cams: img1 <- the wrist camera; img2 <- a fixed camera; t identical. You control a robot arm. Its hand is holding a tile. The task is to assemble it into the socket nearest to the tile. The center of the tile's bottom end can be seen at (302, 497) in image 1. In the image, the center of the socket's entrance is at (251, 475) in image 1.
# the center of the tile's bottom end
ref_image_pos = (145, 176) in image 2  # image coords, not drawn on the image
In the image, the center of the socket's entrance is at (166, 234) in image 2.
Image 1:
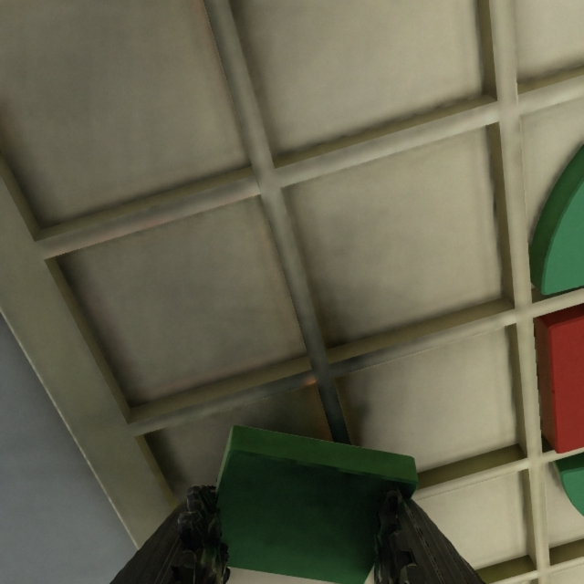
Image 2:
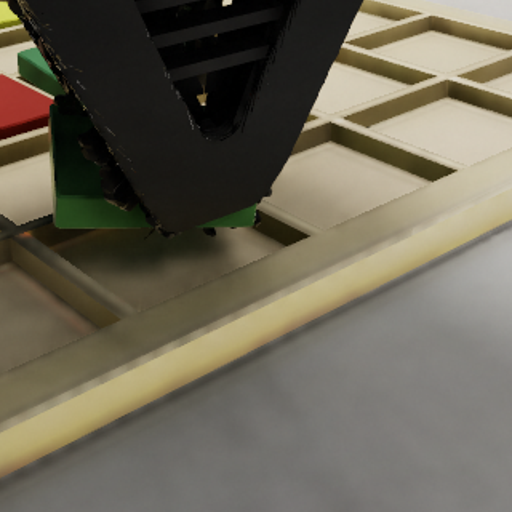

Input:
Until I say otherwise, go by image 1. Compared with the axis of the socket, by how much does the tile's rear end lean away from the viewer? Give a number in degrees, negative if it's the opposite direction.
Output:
5
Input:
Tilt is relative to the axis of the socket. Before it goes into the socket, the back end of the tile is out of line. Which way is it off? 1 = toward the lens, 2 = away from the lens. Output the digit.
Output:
2
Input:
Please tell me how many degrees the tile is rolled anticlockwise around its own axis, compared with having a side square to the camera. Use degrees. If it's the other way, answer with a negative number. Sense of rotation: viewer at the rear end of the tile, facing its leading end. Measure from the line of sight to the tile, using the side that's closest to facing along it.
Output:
-14
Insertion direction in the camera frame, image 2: [0.04, 0.95, 0.31]
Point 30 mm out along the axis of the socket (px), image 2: (152, 20)
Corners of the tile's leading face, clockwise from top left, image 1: (232, 422), (415, 455), (360, 559), (202, 535)
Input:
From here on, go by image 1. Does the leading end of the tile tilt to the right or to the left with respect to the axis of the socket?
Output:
Right
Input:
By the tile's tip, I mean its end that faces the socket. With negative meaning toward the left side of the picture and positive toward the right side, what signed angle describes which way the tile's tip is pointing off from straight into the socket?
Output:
+9°
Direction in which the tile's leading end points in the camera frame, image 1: [0.02, -0.57, 0.82]
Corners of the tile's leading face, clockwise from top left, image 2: (48, 130), (220, 133), (254, 228), (54, 229)
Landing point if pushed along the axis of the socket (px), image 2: (147, 212)
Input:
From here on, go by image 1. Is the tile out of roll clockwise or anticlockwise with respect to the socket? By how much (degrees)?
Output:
Clockwise, 28°
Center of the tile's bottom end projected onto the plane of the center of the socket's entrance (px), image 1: (297, 470)
